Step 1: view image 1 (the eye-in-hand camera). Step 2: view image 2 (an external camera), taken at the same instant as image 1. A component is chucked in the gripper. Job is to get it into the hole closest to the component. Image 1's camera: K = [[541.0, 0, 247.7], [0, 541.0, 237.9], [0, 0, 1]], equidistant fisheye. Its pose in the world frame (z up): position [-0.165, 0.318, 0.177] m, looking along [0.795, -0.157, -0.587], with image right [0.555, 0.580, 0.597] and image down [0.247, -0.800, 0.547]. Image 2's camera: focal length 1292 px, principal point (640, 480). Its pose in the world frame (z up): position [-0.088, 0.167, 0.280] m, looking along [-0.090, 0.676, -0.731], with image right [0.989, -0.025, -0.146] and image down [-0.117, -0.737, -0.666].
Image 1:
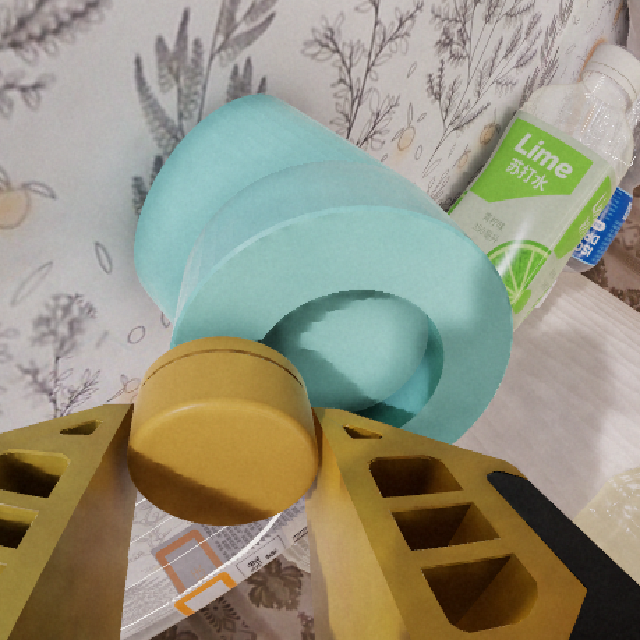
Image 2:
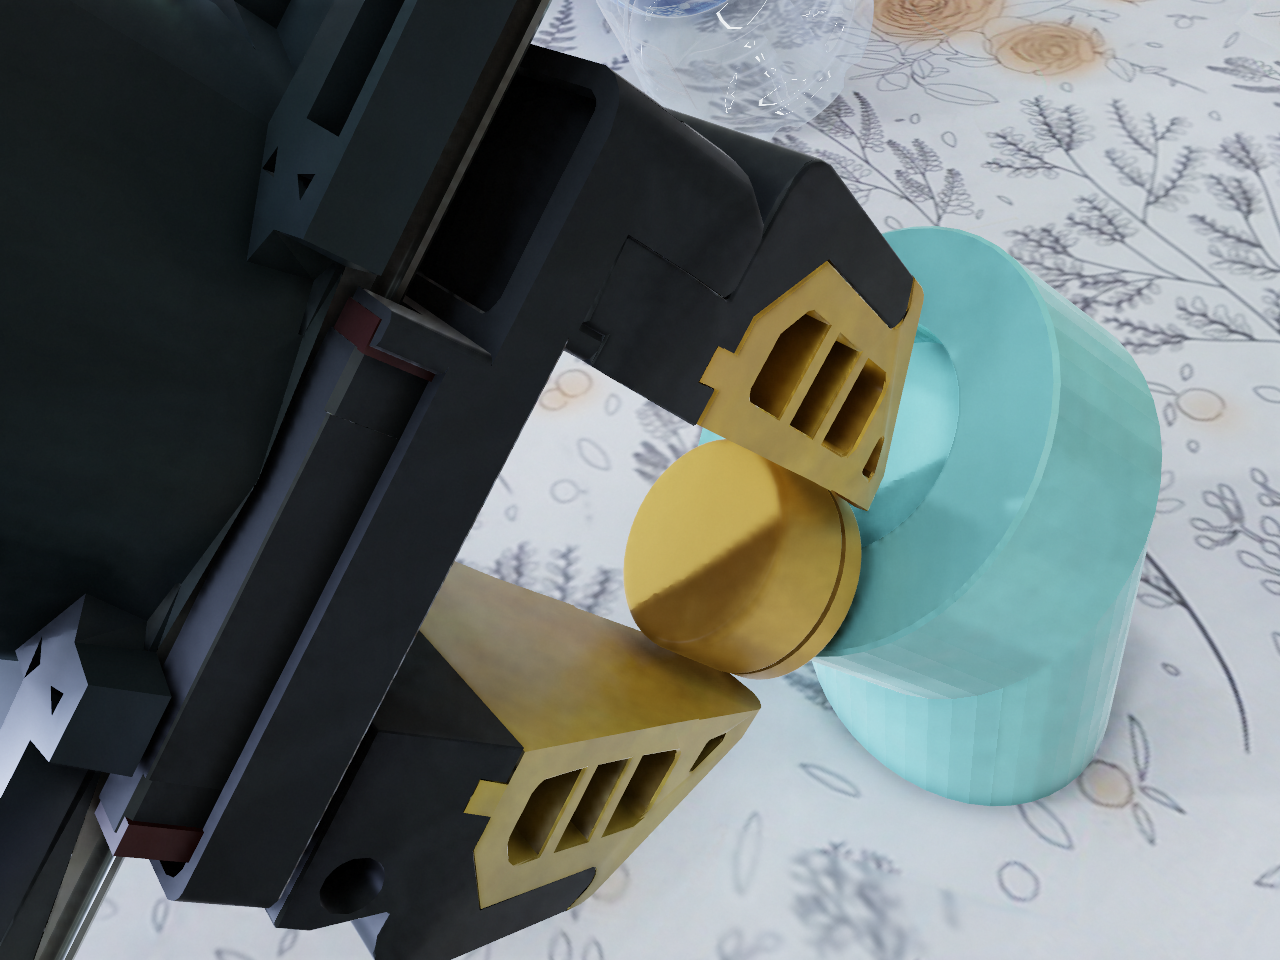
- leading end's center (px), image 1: (222, 405)
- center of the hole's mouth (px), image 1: (349, 377)
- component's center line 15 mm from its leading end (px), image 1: (222, 468)
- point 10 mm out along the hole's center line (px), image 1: (359, 413)
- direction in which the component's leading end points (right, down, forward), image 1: [-0.04, -0.40, 0.92]
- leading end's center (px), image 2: (776, 575)
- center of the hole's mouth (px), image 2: (851, 433)
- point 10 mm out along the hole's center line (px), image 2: (805, 408)
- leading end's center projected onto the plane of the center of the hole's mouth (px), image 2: (790, 581)
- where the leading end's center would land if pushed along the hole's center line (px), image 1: (223, 394)
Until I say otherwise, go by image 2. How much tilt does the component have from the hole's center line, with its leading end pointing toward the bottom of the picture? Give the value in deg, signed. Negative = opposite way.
+1
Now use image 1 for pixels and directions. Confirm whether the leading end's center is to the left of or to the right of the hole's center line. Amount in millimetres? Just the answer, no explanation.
left, 22.7 mm
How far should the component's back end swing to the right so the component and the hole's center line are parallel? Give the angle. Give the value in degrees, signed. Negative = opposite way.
-1
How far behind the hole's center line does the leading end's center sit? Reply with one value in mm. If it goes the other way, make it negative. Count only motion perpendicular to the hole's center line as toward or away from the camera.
+0.2
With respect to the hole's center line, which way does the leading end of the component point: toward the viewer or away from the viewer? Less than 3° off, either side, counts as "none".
none
